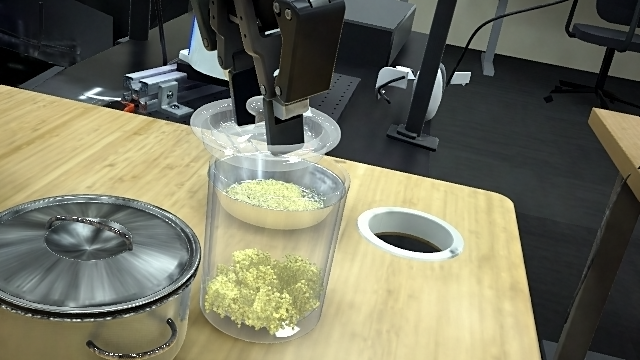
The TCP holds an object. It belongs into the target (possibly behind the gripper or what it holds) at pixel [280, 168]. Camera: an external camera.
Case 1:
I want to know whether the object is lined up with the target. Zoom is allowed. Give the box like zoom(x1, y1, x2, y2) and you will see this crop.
zoom(130, 20, 420, 310)
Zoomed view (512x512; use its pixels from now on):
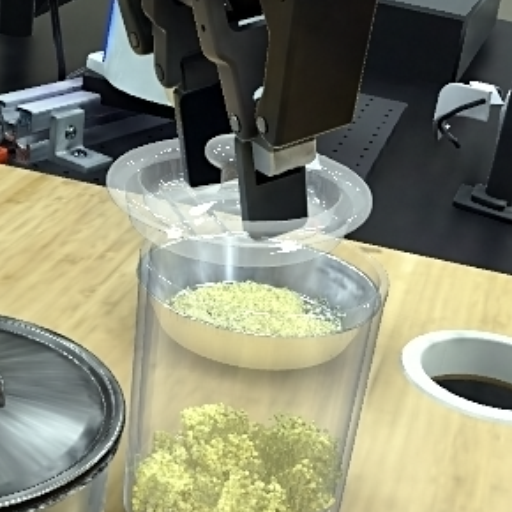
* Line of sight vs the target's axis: 67.6°
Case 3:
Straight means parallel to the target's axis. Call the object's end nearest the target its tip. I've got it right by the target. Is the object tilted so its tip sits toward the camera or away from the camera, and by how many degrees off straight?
Tip away from the camera, 2.5°
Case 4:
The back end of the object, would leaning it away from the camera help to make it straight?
Yes
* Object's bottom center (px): (237, 222)
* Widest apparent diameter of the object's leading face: 216 px
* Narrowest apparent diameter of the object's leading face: 85 px
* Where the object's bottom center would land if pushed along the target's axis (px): (234, 246)
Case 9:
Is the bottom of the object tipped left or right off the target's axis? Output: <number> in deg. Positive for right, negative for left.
2.4
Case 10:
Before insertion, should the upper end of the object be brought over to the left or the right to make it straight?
right
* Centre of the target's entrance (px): (266, 261)
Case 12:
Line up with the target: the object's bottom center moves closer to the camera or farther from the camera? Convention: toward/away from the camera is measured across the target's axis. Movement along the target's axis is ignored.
Closer
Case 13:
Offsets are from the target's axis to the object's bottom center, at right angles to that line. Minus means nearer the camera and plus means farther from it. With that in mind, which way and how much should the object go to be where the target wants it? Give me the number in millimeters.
-9.9 mm
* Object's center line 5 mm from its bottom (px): (239, 209)
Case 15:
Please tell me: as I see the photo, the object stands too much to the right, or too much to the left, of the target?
Too much to the left
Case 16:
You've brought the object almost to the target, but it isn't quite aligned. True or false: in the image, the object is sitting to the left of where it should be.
True
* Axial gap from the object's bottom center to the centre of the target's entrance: 9.0 mm
